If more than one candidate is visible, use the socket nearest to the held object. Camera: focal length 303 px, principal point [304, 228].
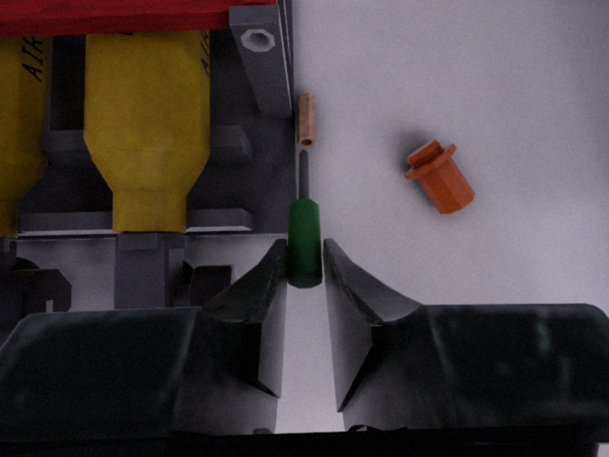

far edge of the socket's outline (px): [306, 145]
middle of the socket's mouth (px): [306, 142]
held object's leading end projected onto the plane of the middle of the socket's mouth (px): [303, 144]
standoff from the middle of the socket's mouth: 5.0 mm
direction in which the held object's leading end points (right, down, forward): [-0.01, -0.79, 0.62]
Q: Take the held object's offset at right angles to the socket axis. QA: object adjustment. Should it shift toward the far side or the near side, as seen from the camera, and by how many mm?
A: Near side, 1.9 mm
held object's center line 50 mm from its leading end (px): [304, 208]
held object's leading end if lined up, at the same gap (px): [306, 149]
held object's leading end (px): [303, 150]
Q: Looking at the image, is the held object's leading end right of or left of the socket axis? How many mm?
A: left, 1.9 mm
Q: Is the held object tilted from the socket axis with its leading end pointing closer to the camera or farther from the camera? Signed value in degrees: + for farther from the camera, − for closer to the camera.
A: +21
